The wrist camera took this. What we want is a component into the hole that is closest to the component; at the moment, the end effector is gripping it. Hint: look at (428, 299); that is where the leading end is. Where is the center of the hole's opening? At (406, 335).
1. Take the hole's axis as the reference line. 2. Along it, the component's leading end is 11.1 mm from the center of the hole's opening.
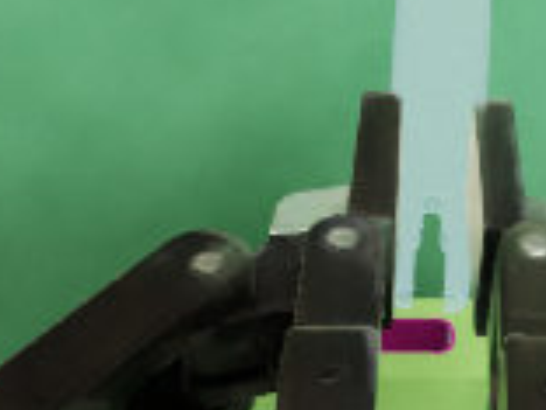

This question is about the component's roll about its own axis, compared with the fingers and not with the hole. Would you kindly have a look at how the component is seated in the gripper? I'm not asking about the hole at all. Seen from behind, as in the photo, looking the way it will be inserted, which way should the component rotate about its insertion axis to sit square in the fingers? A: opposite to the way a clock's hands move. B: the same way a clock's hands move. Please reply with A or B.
A
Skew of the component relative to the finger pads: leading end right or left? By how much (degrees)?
0 deg
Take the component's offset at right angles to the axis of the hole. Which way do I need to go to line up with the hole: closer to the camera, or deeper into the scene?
Closer to the camera.
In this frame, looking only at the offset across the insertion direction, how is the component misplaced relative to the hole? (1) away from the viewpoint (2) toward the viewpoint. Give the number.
1
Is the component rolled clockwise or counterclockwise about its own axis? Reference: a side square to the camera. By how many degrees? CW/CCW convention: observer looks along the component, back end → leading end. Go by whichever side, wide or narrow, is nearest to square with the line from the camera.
2 deg clockwise
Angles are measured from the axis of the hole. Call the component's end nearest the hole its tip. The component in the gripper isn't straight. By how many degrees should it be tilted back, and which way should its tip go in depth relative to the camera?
9°, tip away from the camera
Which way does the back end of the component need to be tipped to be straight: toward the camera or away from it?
The back end needs to be tipped toward the camera.
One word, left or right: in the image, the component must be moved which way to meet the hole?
left
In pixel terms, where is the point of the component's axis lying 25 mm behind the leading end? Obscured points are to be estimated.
(432, 208)
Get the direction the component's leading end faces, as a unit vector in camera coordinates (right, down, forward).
[-0.03, 0.85, 0.52]
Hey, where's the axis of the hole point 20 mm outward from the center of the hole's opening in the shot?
(409, 280)
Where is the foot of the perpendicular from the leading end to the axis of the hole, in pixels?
(407, 305)
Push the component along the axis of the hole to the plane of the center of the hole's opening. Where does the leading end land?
(426, 329)
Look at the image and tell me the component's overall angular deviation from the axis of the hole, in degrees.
9
